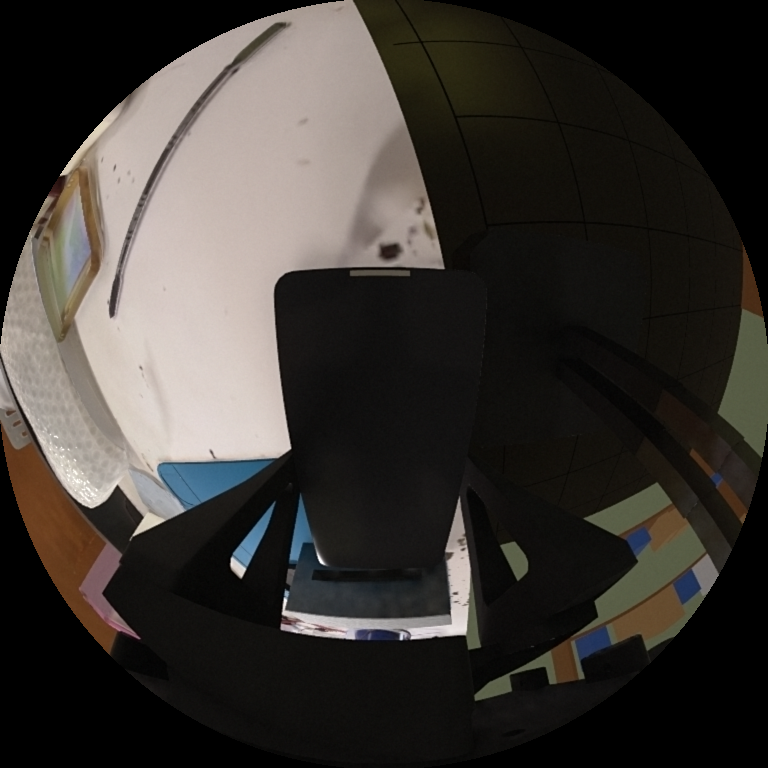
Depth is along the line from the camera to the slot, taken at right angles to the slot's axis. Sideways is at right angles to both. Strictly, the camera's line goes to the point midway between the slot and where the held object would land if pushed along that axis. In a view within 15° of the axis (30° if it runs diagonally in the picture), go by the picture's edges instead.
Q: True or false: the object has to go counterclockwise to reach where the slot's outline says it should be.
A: False.
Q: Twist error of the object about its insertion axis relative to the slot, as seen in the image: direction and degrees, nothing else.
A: counterclockwise 4°
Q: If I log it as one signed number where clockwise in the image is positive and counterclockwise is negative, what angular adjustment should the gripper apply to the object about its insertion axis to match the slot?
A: 4°
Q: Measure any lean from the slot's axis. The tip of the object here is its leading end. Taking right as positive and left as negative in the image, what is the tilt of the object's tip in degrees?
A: -15°
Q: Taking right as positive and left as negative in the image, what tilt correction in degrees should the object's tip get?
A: 15°
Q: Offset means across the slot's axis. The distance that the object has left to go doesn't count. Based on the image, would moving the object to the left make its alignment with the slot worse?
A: No
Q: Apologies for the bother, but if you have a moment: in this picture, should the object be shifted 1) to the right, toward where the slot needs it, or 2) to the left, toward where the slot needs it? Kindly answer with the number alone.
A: 2
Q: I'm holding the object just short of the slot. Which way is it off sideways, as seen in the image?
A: Right.
